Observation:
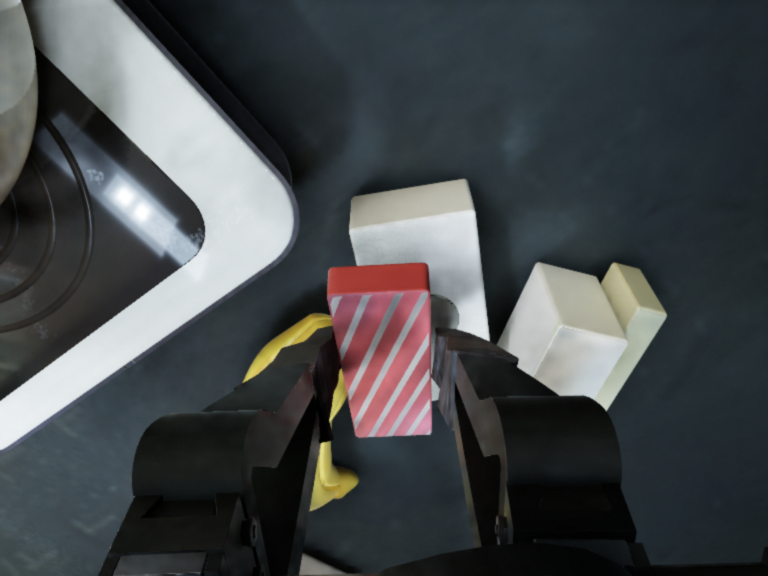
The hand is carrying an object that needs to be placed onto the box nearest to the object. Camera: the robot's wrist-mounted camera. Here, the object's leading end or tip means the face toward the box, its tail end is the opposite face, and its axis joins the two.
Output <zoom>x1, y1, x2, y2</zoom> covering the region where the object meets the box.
<zoom>280, 146, 710, 576</zoom>
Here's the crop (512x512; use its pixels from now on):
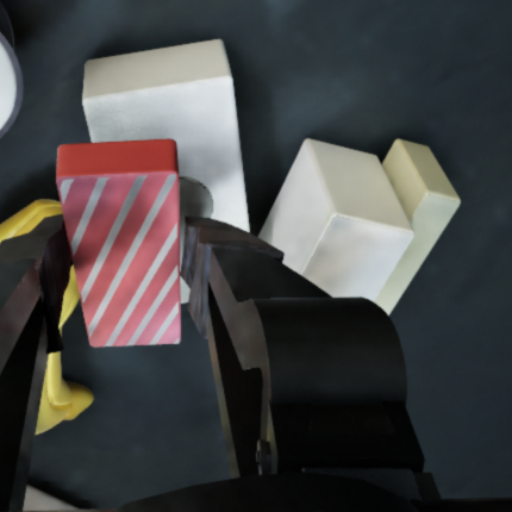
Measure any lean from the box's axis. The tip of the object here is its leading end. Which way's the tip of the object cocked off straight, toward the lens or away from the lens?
Toward
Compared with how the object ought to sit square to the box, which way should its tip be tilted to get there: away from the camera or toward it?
Away from the camera
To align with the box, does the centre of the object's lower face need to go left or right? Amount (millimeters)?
right, 13.1 mm
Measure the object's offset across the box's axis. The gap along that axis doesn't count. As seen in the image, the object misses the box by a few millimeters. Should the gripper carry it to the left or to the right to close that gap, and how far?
To the right, 13.1 mm
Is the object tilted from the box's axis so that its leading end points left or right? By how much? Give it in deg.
0°
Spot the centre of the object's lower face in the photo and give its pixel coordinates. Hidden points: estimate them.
(126, 241)
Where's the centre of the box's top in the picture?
(177, 208)
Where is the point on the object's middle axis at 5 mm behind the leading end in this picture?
(127, 258)
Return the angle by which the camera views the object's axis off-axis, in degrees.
56°
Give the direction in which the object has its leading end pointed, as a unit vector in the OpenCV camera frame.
[-0.02, -0.78, 0.63]
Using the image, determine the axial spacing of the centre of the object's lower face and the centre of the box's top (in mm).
12.5 mm
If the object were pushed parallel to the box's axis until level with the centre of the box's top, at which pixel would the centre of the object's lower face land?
(126, 210)
